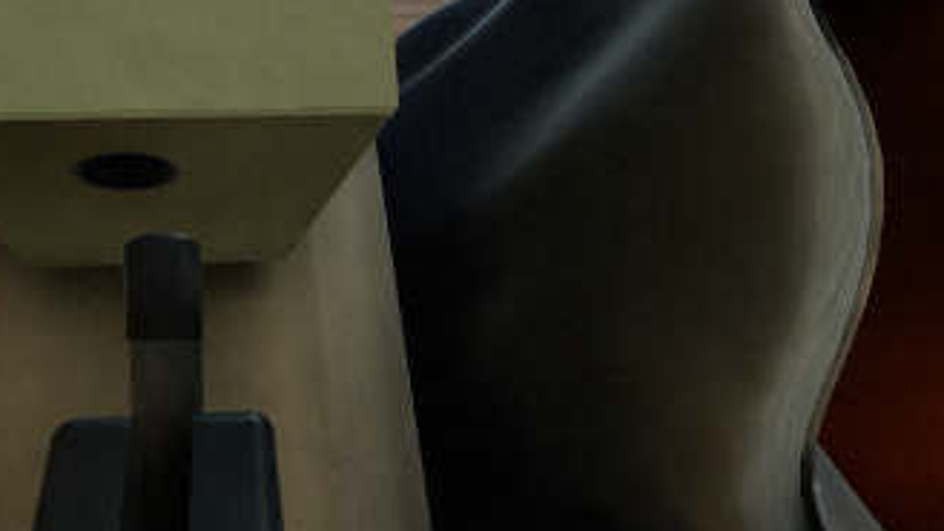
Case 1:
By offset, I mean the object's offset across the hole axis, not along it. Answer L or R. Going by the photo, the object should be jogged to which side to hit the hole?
L
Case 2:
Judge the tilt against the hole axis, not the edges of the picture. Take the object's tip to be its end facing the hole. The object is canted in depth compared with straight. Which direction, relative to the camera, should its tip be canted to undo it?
Away from the camera
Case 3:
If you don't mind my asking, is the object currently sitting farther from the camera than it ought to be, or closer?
closer
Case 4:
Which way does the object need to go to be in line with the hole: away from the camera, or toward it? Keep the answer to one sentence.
It needs to go away from the camera.
